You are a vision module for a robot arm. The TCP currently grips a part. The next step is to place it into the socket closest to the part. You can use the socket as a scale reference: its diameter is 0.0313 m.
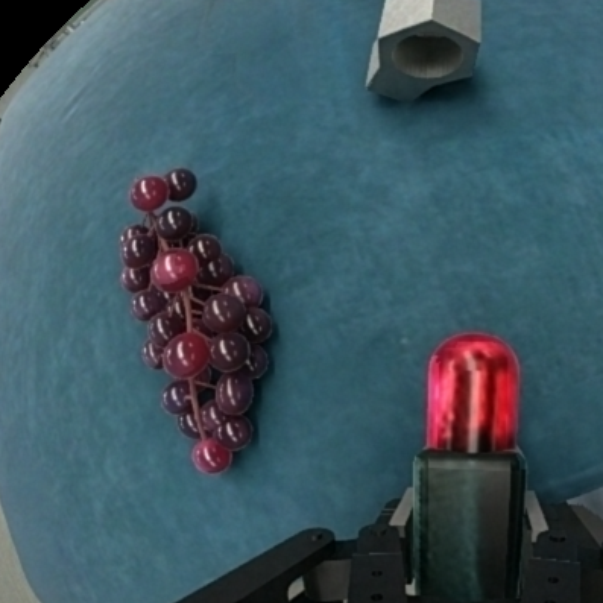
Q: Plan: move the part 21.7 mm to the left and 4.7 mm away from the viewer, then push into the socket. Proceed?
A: Yes. It's already straight, so go ahead.
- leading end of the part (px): (475, 334)
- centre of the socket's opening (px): (427, 56)
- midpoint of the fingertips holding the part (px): (469, 518)
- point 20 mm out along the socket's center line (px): (424, 85)
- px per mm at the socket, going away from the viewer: 1.4
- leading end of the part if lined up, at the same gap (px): (412, 335)
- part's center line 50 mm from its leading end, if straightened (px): (474, 478)
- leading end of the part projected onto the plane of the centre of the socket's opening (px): (477, 51)
